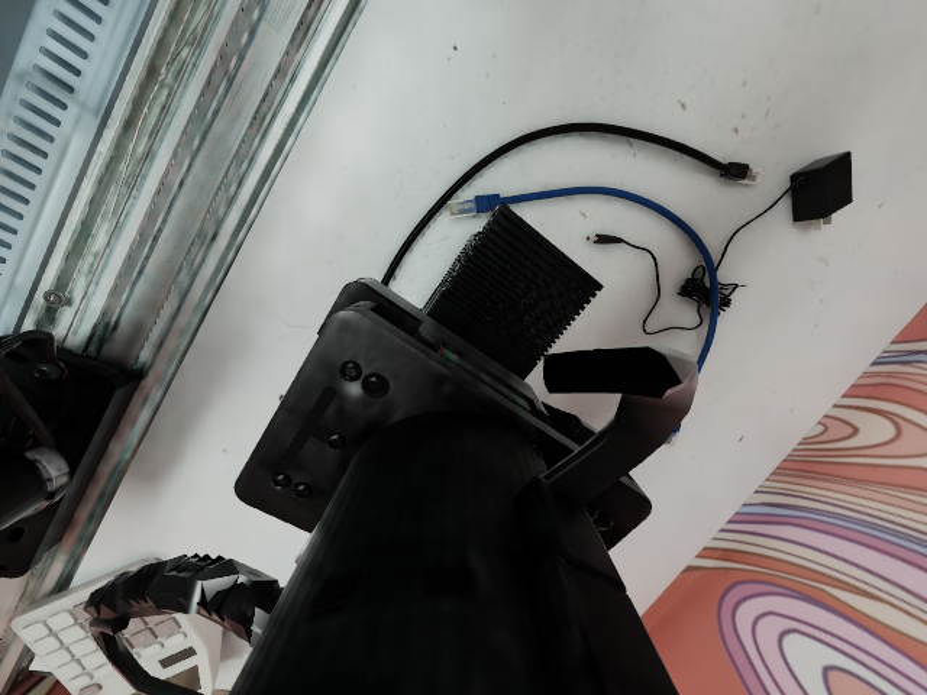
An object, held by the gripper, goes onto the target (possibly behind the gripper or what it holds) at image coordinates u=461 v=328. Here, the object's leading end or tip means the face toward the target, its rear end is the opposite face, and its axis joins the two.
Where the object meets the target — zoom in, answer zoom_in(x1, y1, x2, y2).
zoom_in(190, 120, 600, 530)
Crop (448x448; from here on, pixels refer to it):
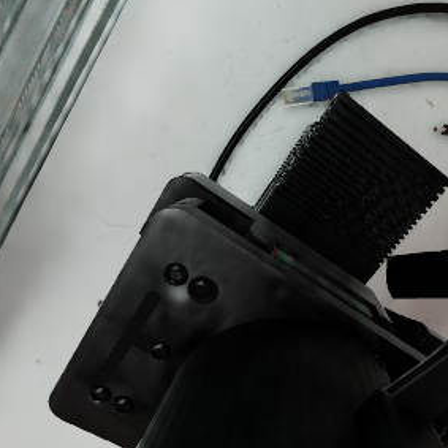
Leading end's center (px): (305, 244)
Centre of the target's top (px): (296, 228)
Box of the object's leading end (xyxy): [194, 98, 429, 355]
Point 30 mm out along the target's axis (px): (305, 237)
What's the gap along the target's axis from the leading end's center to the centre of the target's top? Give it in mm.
Unclear from this far: probably 48 to 72 mm. A closer look would settle it.
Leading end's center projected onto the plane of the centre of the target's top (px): (289, 225)
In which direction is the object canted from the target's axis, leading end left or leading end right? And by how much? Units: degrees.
Right, 10°
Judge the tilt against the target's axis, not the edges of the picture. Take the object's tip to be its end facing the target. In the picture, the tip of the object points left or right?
right
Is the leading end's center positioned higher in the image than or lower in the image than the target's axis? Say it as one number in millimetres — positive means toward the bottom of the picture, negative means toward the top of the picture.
-2.6
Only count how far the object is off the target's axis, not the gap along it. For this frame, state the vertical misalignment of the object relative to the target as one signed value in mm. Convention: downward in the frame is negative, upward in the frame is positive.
+2.6 mm
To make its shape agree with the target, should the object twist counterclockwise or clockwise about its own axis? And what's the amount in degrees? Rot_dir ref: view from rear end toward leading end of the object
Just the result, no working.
0°
